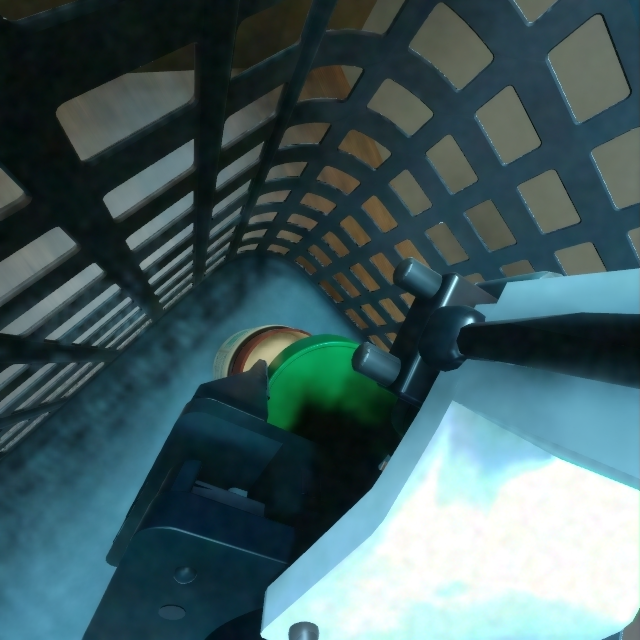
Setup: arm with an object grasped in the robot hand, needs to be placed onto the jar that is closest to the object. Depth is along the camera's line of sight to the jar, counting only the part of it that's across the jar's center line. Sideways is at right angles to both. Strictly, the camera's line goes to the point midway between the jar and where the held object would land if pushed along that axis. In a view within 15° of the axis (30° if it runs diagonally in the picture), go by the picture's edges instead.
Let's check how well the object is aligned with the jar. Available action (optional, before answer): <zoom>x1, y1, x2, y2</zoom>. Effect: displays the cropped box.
<zoom>190, 220, 450, 480</zoom>
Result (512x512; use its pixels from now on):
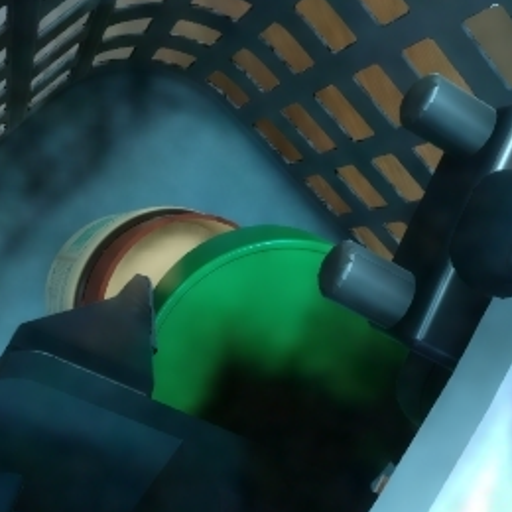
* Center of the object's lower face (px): (264, 353)
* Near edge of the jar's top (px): (101, 280)
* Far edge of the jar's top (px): (279, 340)
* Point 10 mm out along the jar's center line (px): (210, 317)
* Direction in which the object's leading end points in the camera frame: [-0.20, -0.07, 0.98]
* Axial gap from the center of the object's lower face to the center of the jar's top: 28.4 mm
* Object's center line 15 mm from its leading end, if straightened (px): (295, 364)
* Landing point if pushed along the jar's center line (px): (219, 336)
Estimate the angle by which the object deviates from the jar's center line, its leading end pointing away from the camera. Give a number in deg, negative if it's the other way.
12
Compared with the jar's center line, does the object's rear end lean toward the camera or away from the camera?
Toward
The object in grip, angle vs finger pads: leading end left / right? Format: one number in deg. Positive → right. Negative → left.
0
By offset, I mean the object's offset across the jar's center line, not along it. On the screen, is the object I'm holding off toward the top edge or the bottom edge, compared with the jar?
bottom
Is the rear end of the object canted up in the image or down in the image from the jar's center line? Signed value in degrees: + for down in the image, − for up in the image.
14
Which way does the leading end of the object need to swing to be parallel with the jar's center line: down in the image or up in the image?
Down
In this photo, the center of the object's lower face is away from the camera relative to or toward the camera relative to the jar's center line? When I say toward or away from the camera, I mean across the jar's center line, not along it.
Away
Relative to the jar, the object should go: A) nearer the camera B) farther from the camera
A
